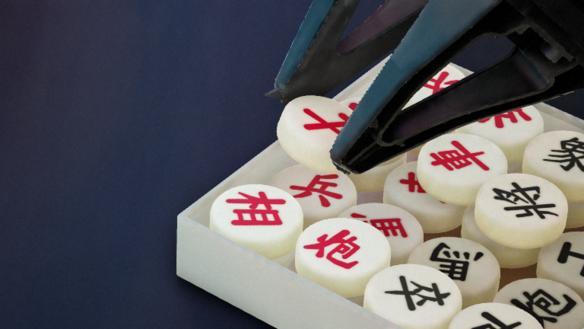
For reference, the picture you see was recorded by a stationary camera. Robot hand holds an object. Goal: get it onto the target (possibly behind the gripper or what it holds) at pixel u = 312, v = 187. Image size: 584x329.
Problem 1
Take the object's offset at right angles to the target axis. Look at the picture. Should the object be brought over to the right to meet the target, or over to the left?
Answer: left

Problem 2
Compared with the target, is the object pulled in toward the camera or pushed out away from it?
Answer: Pulled in

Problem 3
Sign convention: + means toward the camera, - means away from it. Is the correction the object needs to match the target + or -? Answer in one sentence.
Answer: The correction is -.

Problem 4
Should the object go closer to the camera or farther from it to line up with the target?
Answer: Farther

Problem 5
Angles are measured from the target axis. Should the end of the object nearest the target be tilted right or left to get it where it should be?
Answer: right

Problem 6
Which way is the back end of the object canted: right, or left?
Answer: It's canted right.

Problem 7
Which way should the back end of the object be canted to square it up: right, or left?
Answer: It should be canted left.
